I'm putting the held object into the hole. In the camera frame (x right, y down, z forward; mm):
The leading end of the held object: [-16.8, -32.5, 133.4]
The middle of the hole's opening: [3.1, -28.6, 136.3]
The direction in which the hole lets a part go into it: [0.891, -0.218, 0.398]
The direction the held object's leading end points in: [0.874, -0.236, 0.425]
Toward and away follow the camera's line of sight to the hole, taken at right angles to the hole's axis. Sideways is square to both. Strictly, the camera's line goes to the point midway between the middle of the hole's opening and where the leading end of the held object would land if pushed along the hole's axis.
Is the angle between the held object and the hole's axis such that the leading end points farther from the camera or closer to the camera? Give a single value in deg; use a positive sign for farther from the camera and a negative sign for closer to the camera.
2
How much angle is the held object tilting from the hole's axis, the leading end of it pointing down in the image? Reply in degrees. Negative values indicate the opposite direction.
-1
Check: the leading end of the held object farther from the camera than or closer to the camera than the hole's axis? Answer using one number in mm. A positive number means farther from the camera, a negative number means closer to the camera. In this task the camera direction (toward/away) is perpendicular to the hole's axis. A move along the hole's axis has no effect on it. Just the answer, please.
6.7
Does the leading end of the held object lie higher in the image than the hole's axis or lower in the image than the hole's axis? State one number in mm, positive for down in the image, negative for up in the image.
-7.0
